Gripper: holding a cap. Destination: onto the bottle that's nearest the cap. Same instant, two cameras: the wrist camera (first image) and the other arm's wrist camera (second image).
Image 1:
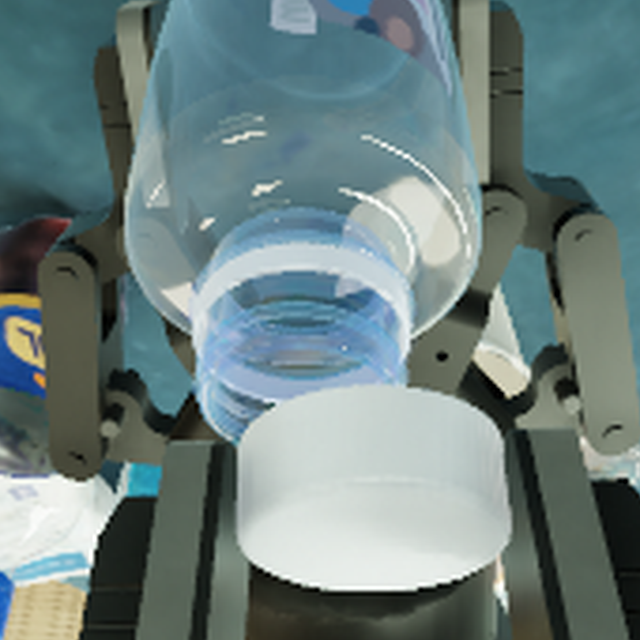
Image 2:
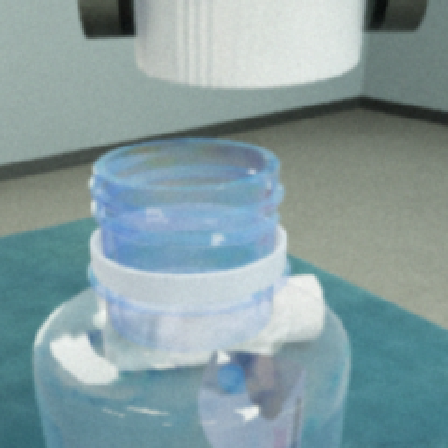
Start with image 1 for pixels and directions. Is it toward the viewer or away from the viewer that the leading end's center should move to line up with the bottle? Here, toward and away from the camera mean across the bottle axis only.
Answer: away

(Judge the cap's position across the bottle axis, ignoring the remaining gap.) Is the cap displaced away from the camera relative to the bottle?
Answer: No

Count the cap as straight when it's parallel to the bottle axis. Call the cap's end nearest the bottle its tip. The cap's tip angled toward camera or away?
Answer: toward

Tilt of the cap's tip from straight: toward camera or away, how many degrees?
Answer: Toward, 5°

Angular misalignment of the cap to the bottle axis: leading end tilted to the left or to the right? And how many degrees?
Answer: 0°
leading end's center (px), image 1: [369, 453]
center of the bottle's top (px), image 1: [300, 406]
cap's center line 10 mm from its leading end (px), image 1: [372, 531]
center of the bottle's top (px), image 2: [186, 160]
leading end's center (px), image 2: [246, 58]
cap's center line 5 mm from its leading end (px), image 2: [247, 17]
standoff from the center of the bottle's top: 12 mm
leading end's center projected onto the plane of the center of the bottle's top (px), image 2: [244, 148]
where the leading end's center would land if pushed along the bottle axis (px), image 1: [365, 375]
